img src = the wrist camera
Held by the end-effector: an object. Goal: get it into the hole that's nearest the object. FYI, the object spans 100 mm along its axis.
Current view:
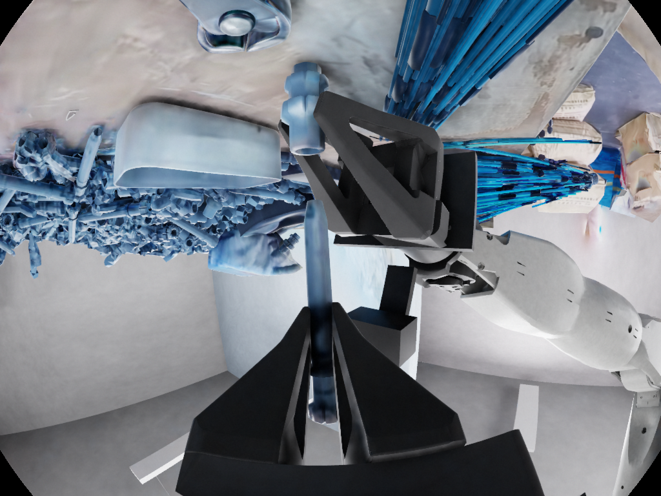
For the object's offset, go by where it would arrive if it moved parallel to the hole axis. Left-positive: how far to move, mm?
2.2 mm
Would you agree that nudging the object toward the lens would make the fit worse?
No
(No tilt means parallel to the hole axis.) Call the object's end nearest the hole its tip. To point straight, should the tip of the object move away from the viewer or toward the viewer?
toward
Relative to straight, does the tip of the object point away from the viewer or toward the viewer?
away
